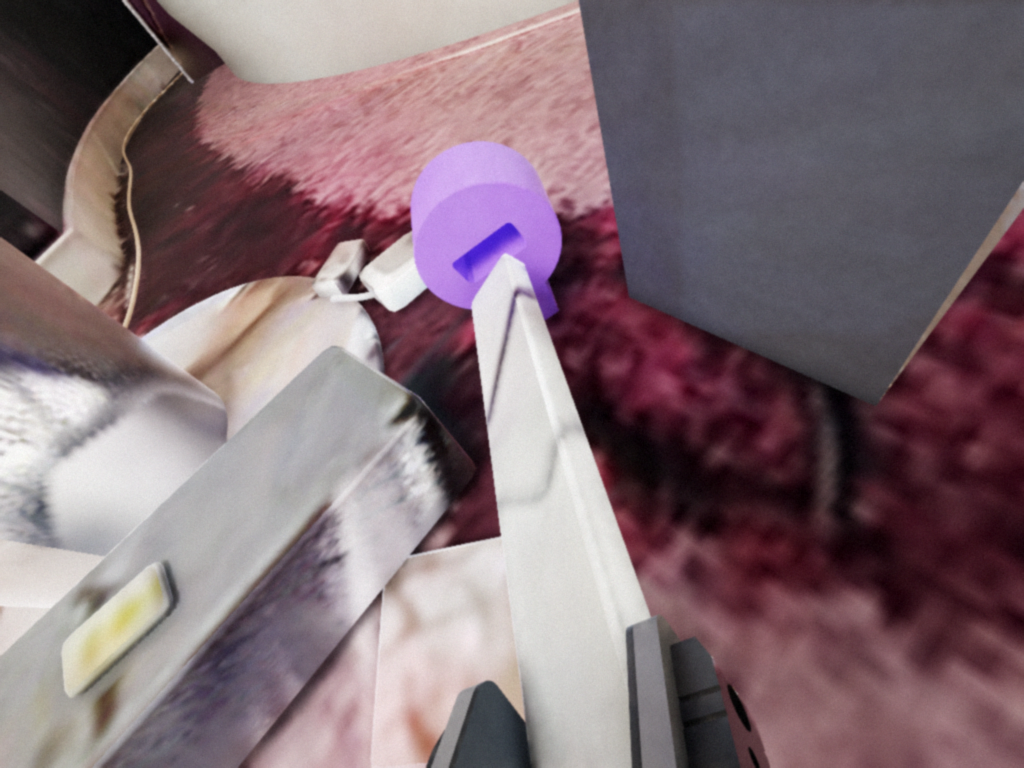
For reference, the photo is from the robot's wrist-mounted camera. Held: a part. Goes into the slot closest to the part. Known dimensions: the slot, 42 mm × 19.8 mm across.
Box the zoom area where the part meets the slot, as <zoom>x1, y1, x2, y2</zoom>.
<zoom>290, 170, 650, 530</zoom>
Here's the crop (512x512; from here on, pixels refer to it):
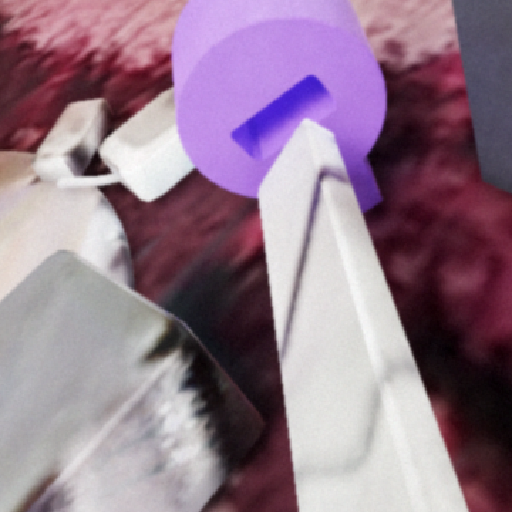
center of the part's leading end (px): (294, 160)
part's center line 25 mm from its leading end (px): (301, 193)
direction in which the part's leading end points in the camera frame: [-0.14, -0.64, 0.75]
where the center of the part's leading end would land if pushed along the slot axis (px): (286, 129)
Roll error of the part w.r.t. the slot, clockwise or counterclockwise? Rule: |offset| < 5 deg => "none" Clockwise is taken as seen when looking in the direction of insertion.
counterclockwise
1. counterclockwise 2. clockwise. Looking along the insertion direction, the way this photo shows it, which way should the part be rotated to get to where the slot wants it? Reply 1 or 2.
2
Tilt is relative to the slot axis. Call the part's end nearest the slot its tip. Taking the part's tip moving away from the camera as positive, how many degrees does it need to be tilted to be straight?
-12°
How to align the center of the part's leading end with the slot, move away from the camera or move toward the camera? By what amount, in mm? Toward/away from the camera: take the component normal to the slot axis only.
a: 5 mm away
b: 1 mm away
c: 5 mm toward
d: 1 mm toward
c
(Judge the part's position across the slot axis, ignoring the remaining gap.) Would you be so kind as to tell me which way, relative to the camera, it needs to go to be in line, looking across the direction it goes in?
Toward the camera
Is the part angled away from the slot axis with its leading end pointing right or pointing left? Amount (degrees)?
0 deg
